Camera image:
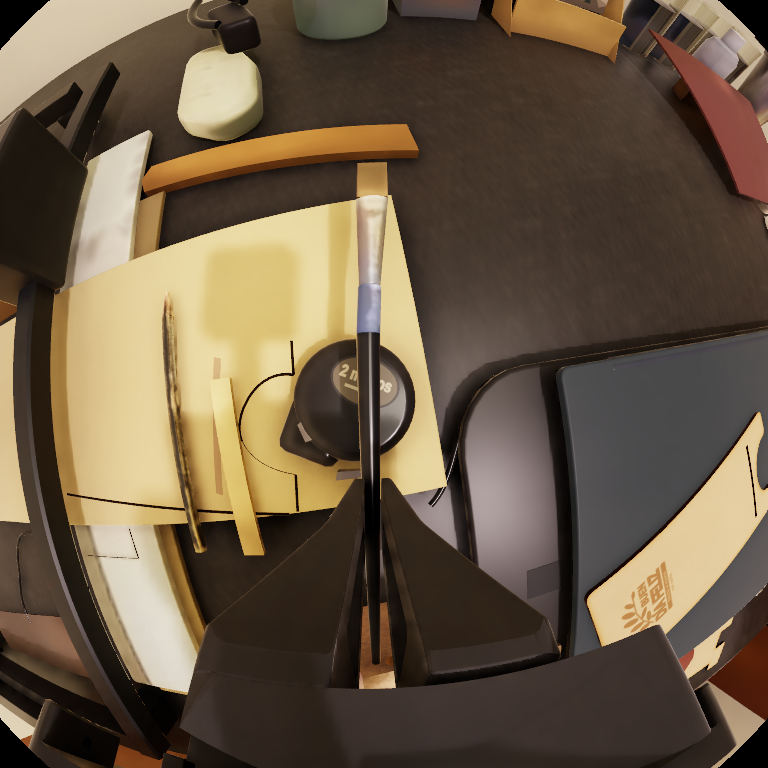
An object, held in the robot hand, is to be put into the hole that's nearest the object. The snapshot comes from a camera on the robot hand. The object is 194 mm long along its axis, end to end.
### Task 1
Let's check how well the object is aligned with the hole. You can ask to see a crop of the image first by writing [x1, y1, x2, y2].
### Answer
[330, 590, 430, 690]
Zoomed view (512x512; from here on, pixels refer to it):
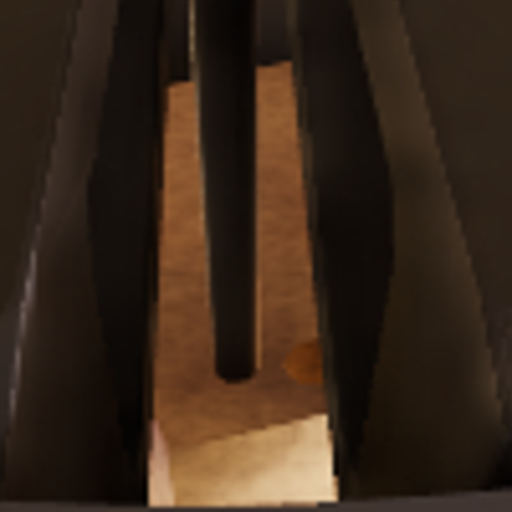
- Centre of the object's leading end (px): [236, 369]
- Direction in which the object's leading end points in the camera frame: [0.01, 1.00, -0.03]
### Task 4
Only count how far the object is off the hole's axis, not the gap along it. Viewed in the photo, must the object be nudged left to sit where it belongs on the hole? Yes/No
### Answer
No
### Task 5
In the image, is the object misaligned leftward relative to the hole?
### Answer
Yes
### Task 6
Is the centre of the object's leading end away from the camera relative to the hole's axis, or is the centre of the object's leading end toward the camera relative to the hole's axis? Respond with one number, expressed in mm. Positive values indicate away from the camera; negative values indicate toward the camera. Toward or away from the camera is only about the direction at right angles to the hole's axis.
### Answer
-2.3
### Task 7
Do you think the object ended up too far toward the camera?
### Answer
Yes
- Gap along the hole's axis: 2.1 mm
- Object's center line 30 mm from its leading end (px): [229, 80]
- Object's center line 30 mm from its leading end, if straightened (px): [198, 70]
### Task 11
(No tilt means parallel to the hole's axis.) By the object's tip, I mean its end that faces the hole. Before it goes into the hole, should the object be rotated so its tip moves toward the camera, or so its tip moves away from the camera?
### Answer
It should be rotated so its tip moves toward the camera.
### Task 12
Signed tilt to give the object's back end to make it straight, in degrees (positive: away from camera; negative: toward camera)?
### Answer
+3°
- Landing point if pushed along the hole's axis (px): [238, 387]
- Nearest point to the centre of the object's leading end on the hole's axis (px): [321, 343]
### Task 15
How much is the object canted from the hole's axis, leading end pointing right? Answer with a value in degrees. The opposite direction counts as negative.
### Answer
-4
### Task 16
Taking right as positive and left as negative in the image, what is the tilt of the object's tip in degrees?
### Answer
-4°
